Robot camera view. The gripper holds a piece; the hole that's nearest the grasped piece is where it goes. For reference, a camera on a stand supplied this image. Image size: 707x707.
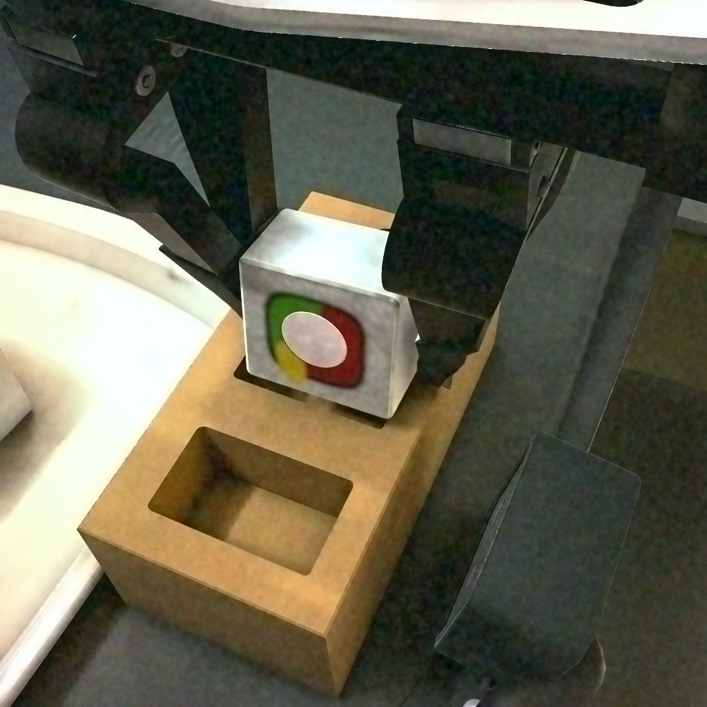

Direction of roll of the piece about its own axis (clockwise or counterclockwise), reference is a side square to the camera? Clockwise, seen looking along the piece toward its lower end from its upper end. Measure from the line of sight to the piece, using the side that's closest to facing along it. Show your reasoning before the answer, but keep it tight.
Across its lower end, its midline runs from (265, 347) to (407, 392)
Square to the camera, that would run from (257, 368) to (411, 369)
So it's rolled about 24° clockwise
So: Clockwise
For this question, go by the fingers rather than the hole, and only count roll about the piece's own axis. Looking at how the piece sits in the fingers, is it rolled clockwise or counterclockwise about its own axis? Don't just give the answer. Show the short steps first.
Across its lower end, its midline runs from (265, 347) to (407, 392)
Square in the fingers, that would run from (268, 344) to (405, 395)
So it's rolled about 4° counterclockwise
So: Counterclockwise
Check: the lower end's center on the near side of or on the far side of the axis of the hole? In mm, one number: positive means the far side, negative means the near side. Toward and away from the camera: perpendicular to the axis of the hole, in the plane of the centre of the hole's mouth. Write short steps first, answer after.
Lower end at (334, 369), hole at (325, 365)
Gap along the axis ≈ 2.8 mm
Pushed straight in, it lands at (335, 376)
Its miss has a component of 11.5 px to the near side
Scale that way ≈ 3.24 px/mm
Offset = 11.5 / 3.24 = 3.5 mm
So: -3.5
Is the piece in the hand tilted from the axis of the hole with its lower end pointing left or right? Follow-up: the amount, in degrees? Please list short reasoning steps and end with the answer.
Lower end at (334, 369)
30 mm back along its center line: (335, 271)
If it were straight, that would be at (326, 285)
The difference has a component of 10.0 px right
At about 4.62 px/mm, that's 10.0 / 4.62 = 2.2 mm
Its upper end leans asin(2.2 / 30) = 4° that way, so its lower end points left
So: 4° left
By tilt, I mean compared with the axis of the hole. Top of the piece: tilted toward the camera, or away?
Away
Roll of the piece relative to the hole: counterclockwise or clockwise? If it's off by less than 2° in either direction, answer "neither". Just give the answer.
neither
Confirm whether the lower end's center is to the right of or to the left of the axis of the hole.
Right
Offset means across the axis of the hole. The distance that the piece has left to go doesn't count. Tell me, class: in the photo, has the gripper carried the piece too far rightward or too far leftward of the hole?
It has carried it too far rightward.
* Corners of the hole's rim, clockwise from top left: (276, 308), (419, 354), (381, 430), (231, 376)
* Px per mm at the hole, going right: 4.0
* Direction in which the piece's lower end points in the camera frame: [-0.02, 0.72, 0.69]
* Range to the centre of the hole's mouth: 21.0 cm
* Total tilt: 9°
